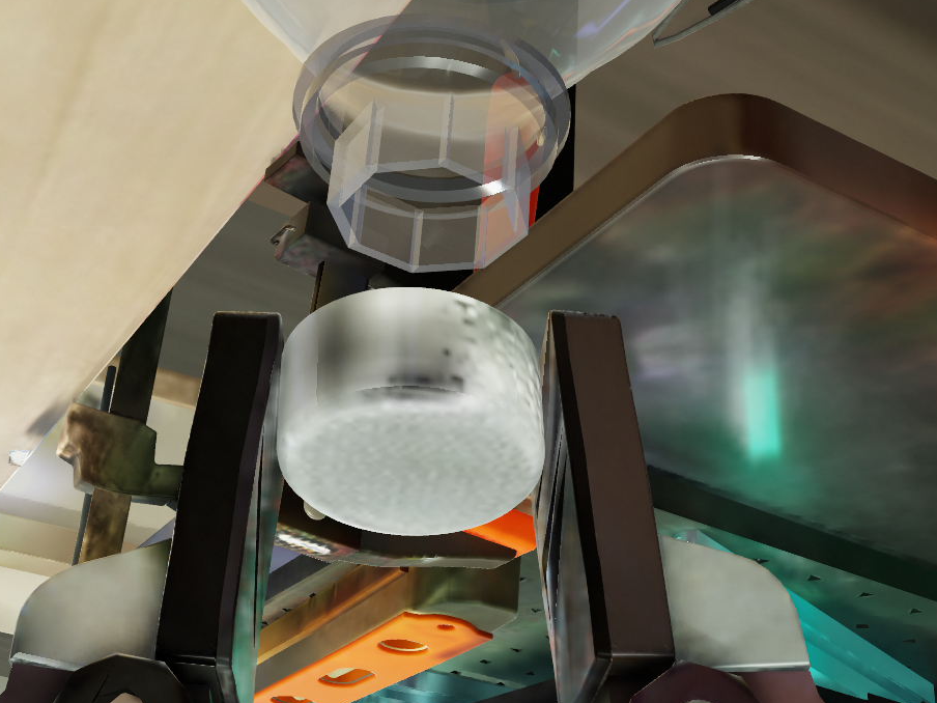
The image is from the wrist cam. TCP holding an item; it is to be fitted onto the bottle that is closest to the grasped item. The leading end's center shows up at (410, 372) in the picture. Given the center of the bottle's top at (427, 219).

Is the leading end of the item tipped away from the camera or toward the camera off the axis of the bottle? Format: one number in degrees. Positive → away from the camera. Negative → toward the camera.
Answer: 8

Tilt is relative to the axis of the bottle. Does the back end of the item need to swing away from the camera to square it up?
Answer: Yes

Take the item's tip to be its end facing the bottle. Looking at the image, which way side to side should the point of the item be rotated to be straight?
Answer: Right

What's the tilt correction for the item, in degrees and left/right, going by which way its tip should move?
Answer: 4° right

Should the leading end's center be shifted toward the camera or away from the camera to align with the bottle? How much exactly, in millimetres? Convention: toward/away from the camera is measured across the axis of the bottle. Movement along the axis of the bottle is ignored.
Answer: toward, 0.1 mm

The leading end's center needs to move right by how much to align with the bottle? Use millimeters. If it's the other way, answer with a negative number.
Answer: 0.3

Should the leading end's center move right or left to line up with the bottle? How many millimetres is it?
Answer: right, 0.3 mm

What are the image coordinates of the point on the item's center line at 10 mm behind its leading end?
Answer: (409, 457)

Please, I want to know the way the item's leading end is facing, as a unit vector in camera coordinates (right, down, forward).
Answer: [0.03, -0.82, 0.58]

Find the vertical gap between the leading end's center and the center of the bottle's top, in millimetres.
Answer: 18.4 mm

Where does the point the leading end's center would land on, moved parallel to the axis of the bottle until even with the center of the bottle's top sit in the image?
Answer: (424, 219)
